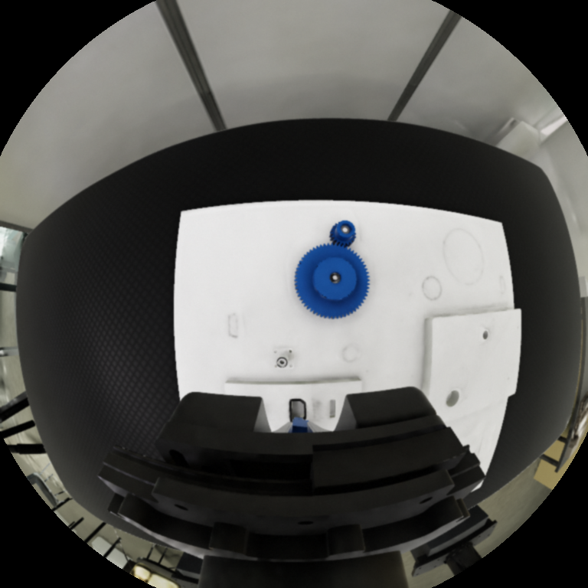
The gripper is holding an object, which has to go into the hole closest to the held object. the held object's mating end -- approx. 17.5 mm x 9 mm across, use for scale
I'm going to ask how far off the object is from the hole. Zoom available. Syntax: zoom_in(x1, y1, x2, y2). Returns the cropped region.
zoom_in(240, 350, 340, 450)
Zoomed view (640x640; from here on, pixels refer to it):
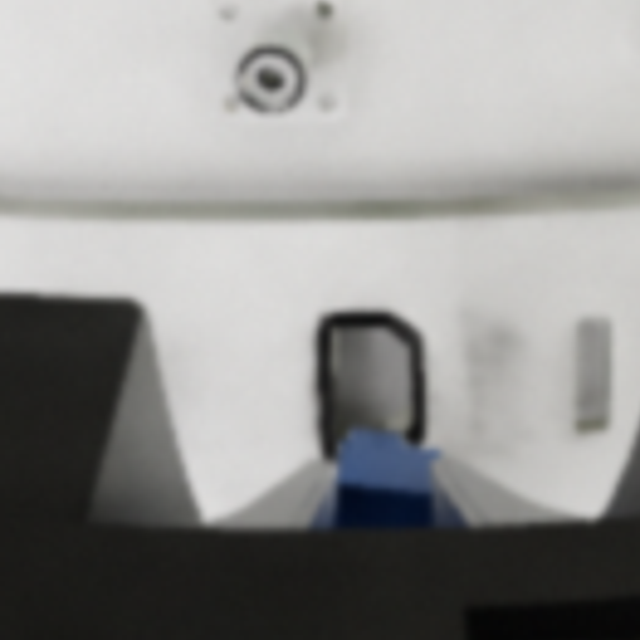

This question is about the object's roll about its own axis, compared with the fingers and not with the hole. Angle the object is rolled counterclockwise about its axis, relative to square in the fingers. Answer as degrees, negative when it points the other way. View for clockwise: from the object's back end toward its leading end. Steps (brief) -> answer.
Across its leading end, its midline runs from (341, 489) to (414, 497)
Square in the fingers, that would run from (340, 493) to (415, 492)
So it's rolled about 8° clockwise
So: -8

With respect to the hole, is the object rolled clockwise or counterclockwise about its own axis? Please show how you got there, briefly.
Across its leading end, its midline runs from (341, 489) to (414, 497)
Matched to the hole, that would run from (340, 494) to (415, 492)
So it's rolled about 9° clockwise
So: Clockwise

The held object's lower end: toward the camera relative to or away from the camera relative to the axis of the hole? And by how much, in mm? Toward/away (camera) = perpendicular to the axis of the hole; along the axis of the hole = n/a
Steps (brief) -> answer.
Leading end at (377, 493), hole at (373, 389)
Gap along the axis ≈ 16.8 mm
Pushed straight in, it lands at (376, 434)
Its miss has a component of 45.0 px away from the camera
Scale that way ≈ 6.55 px/mm
Offset = 45.0 / 6.55 = 6.9 mm
So: Away, 6.9 mm

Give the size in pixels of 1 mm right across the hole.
7.7

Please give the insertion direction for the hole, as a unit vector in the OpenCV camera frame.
[0.01, 0.09, 1.00]

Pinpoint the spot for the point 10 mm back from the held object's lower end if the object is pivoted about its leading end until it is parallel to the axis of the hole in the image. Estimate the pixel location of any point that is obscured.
(378, 533)

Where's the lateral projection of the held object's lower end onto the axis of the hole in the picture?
(374, 445)

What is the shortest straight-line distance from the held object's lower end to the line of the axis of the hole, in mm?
6.9 mm
